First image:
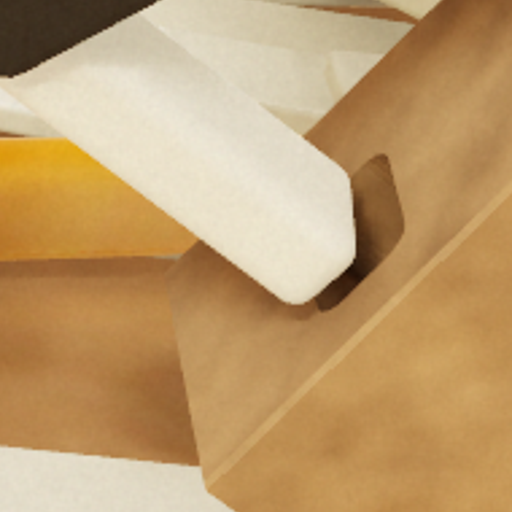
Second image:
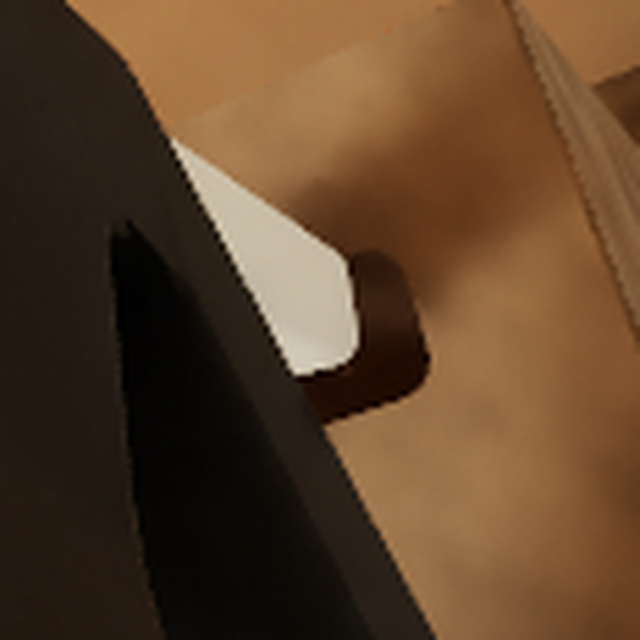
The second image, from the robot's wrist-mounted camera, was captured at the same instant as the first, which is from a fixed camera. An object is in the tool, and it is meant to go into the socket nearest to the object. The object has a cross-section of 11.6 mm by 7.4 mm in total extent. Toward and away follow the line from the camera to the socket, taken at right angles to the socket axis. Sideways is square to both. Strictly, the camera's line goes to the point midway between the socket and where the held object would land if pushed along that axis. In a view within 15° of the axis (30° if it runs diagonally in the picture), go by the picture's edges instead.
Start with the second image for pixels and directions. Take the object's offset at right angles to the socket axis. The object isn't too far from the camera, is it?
Yes, it is.
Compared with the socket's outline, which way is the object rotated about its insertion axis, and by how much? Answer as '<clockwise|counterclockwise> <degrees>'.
clockwise 6.4
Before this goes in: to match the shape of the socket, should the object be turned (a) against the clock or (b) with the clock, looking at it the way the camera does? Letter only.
a
